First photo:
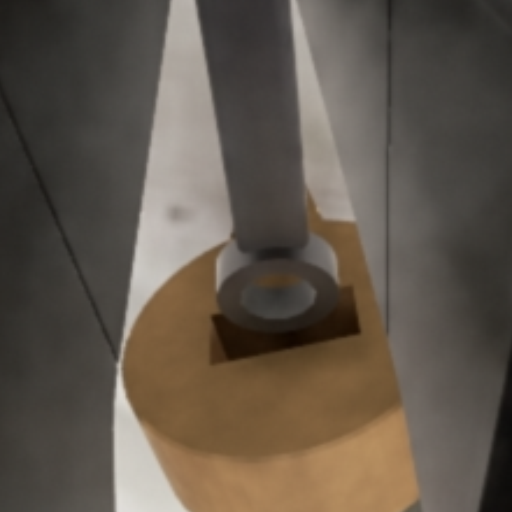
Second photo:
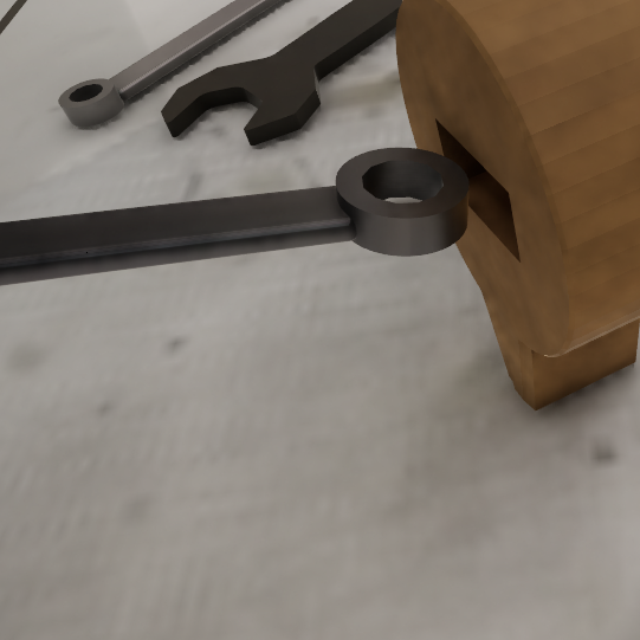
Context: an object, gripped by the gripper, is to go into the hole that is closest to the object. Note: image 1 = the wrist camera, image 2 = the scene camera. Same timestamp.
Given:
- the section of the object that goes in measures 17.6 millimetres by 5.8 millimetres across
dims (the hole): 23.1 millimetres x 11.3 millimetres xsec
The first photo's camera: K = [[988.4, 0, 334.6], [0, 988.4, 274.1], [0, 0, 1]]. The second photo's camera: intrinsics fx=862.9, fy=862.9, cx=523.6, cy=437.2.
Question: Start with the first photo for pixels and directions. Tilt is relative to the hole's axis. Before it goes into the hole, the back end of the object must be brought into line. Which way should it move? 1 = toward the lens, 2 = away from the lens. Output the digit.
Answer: 2
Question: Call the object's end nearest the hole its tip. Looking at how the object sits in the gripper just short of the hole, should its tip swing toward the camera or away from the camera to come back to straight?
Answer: Its tip should swing 13° toward the camera.
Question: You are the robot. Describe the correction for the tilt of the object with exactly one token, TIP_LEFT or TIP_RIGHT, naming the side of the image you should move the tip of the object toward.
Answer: TIP_RIGHT
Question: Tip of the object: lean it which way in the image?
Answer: Right
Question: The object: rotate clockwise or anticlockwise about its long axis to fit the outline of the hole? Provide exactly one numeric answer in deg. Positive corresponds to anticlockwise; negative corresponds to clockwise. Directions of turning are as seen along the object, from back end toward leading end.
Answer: +3
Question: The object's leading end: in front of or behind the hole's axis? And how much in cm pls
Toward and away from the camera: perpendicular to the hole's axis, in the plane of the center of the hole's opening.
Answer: 0.01 cm in front
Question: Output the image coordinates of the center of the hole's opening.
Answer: (283, 324)
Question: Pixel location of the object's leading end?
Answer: (281, 316)
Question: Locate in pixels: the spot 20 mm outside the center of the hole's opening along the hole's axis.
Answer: (250, 223)
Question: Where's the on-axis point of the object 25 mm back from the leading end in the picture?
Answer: (266, 207)
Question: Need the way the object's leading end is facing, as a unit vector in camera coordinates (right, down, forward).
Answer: [0.04, 0.61, 0.79]
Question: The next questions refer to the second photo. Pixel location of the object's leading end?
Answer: (465, 192)
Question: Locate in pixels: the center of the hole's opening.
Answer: (477, 189)
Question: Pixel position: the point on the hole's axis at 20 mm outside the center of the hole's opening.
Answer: (344, 244)
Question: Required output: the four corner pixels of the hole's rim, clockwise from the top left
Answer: (435, 118), (508, 192), (520, 263), (450, 186)
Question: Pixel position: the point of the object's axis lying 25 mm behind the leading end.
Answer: (282, 215)
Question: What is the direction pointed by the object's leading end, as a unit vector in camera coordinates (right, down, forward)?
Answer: [0.94, -0.20, 0.29]
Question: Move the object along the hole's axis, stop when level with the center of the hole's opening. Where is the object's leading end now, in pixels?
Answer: (476, 188)
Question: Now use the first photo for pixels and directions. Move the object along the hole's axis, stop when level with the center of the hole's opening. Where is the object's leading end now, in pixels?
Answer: (284, 324)
